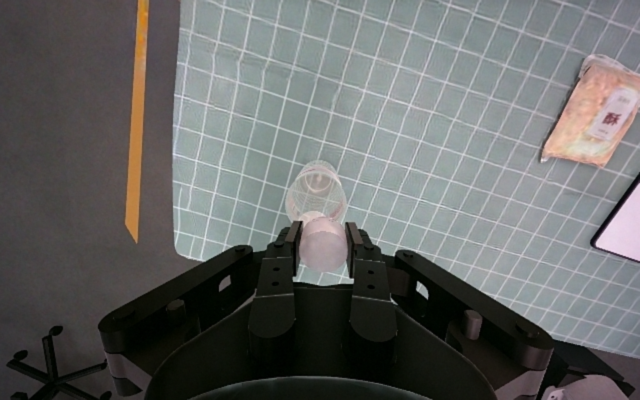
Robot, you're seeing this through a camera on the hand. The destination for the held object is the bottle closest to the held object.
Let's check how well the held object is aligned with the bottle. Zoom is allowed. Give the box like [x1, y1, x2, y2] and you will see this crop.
[280, 170, 380, 270]
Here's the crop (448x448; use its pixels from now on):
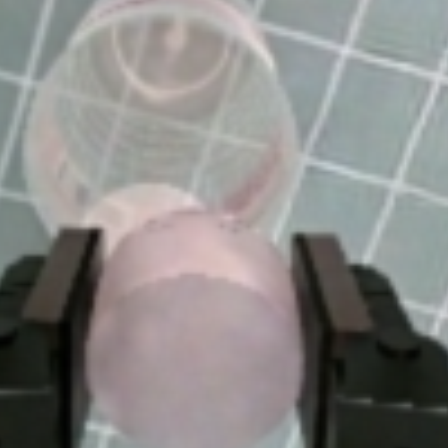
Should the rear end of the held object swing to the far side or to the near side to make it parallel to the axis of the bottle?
near side
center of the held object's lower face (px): (196, 296)
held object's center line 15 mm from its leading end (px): (194, 348)
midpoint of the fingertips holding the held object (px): (196, 303)
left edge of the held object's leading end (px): (99, 291)
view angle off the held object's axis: 29°
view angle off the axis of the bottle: 23°
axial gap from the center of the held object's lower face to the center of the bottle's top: 18.2 mm
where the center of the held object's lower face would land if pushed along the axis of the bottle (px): (195, 252)
